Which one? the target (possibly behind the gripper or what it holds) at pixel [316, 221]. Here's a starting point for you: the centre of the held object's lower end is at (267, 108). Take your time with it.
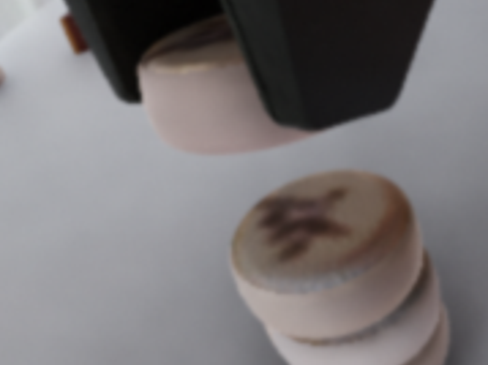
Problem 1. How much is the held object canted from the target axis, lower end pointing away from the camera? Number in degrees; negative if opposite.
-6
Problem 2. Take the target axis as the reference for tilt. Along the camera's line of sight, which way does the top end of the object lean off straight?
Away from the camera
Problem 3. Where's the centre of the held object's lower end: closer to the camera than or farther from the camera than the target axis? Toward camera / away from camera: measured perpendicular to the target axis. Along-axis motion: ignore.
closer
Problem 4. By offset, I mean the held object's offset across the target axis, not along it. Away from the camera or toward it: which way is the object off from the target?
toward
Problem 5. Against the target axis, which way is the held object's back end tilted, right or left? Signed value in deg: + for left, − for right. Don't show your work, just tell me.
-6
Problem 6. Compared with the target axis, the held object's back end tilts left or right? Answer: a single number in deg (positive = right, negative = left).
6
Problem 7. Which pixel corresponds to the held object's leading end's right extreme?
(376, 83)
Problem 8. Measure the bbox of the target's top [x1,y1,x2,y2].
[227, 164, 409, 292]
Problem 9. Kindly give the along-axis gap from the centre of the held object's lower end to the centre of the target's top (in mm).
18.9 mm
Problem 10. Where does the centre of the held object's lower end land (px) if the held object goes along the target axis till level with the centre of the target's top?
(312, 230)
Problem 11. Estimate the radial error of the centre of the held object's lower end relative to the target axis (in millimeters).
1.7 mm
